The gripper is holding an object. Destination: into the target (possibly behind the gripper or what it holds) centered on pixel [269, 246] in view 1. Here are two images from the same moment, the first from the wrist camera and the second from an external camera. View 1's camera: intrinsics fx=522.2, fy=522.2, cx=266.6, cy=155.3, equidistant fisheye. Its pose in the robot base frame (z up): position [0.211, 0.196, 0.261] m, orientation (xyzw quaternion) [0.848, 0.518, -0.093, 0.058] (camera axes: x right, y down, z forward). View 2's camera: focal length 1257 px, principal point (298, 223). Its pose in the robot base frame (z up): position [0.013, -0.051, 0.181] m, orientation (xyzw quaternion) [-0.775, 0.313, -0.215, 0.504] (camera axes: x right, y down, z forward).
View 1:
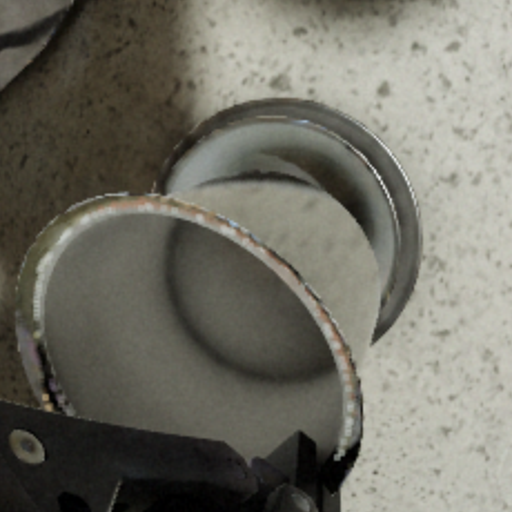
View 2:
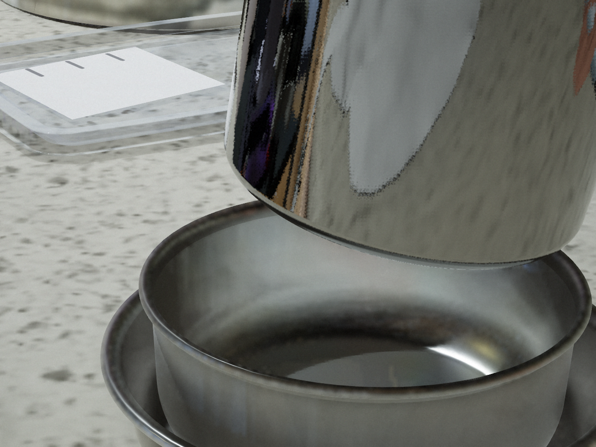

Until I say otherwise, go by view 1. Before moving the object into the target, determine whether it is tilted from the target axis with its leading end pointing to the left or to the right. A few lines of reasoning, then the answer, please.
Leading end at (266, 282)
50 mm back along its center line: (211, 339)
If it were straight, that would be at (229, 321)
The difference has a component of 19.7 px to the left
At about 3.18 px/mm, that's 19.7 / 3.18 = 6.2 mm
Its tail end leans asin(6.2 / 50) = 7° that way, so its leading end points to the right
Answer: right

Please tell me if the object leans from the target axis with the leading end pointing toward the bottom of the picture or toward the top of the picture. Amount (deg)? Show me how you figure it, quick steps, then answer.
Leading end at (266, 282)
50 mm back along its center line: (211, 339)
If it were straight, that would be at (229, 321)
The difference has a component of 21.0 px toward the bottom of the picture
At about 3.09 px/mm, that's 21.0 / 3.09 = 6.8 mm
Its tail end leans asin(6.8 / 50) = 8° that way, so its leading end points toward the top of the picture
Answer: up, 8°

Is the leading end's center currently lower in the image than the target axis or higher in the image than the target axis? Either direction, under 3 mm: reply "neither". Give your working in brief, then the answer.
Leading end at (266, 282), target at (269, 246)
Gap along the axis ≈ 22.9 mm
Pushed straight in, it lands at (278, 269)
Its miss has a component of 23.1 px toward the bottom of the picture
Scale that way ≈ 2.27 px/mm
Offset = 23.1 / 2.27 = 10.2 mm
Answer: lower

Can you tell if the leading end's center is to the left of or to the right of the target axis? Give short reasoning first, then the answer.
Leading end at (266, 282), target at (269, 246)
Gap along the axis ≈ 22.9 mm
Pushed straight in, it lands at (278, 269)
Its miss has a component of 8.7 px to the right
Scale that way ≈ 2.28 px/mm
Offset = 8.7 / 2.28 = 3.8 mm
Answer: right
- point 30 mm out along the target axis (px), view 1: (252, 260)
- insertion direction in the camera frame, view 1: [0.22, 0.00, 0.98]
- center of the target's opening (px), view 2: (364, 275)
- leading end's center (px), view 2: (401, 180)
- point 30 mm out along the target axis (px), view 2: (369, 162)
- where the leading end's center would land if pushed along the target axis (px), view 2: (396, 264)
